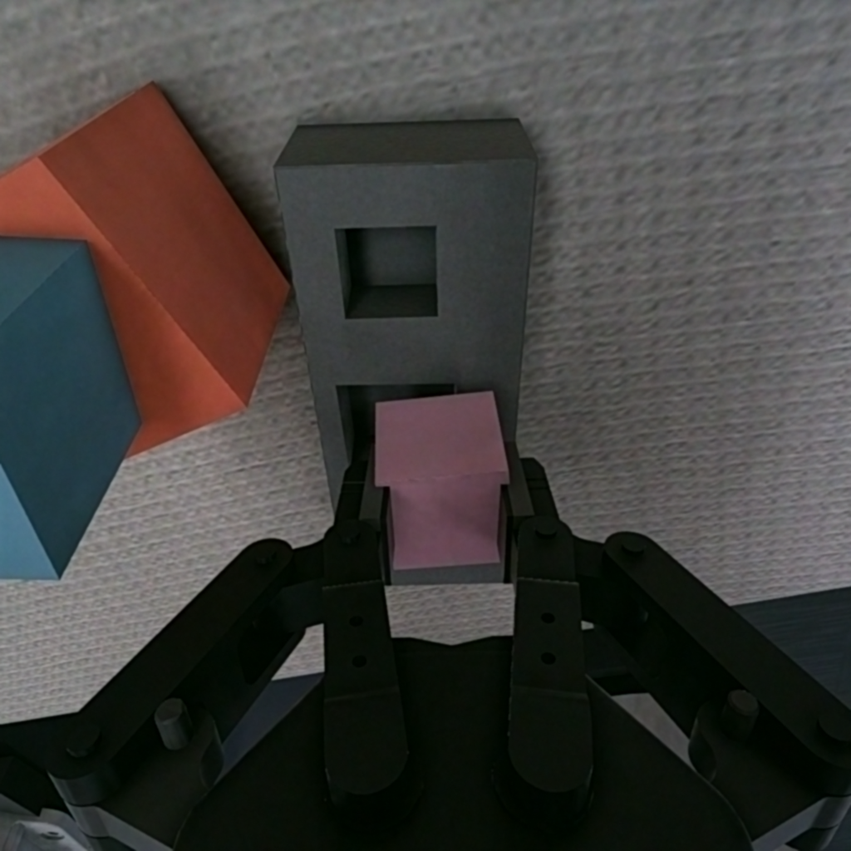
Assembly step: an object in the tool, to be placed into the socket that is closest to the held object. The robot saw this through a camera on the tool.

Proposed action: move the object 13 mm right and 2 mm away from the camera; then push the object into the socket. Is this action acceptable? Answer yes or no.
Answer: No. That move goes the wrong way. Roll the object 6.3° clockwise, as seen from its tail end. Shift the object 13 mm left and 2 mm away from the camera. Then slide it straight in.

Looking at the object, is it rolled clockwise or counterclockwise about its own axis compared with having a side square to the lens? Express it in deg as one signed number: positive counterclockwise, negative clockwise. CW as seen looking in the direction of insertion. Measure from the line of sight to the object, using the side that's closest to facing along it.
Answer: 5.4
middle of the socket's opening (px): (399, 431)
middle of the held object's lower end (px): (441, 442)
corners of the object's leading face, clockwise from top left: (376, 402), (494, 389), (501, 477), (396, 488)
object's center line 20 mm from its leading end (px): (443, 486)
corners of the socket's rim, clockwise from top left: (335, 385), (457, 381), (456, 472), (348, 474)
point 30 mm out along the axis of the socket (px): (396, 497)
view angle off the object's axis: 39.6°
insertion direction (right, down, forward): [-0.01, -0.63, 0.78]
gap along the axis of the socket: 8 mm
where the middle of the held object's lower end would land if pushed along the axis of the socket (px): (441, 425)
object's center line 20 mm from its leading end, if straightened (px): (443, 487)
